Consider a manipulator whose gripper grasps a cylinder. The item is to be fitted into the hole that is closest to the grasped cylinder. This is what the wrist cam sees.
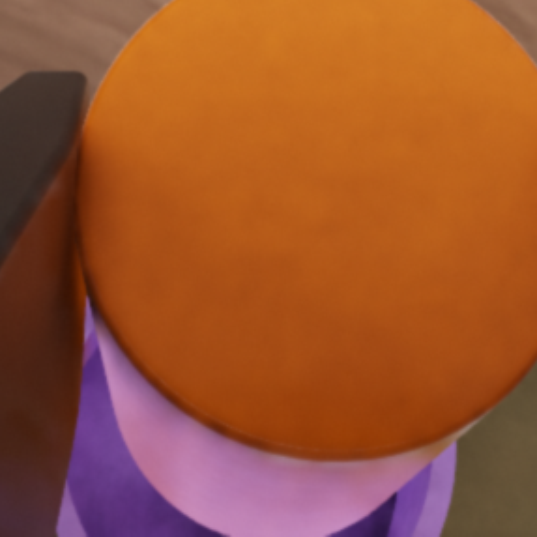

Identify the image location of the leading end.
(274, 365)
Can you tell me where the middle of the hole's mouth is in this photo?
(249, 430)
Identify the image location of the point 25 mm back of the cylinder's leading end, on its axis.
(291, 309)
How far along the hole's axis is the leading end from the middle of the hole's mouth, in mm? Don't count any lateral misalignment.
Unclear from nearly end-on: roughly 0 to 8 mm. A look from the side would settle it.
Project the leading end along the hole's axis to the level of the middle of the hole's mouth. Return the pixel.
(265, 379)
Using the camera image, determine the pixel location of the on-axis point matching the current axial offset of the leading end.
(258, 418)
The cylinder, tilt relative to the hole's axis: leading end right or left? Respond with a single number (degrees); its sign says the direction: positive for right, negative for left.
5
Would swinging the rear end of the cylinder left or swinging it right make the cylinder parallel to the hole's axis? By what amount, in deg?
5° right
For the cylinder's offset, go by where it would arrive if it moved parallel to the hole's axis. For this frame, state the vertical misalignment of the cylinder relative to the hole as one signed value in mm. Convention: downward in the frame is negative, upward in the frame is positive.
+4.5 mm
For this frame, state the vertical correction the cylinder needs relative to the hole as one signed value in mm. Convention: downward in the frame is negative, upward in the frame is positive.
-4.5 mm
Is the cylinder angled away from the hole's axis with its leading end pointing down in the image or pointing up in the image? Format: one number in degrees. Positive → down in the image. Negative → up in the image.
-3
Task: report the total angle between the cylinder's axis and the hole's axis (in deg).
6
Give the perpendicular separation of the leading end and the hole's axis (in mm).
4.7
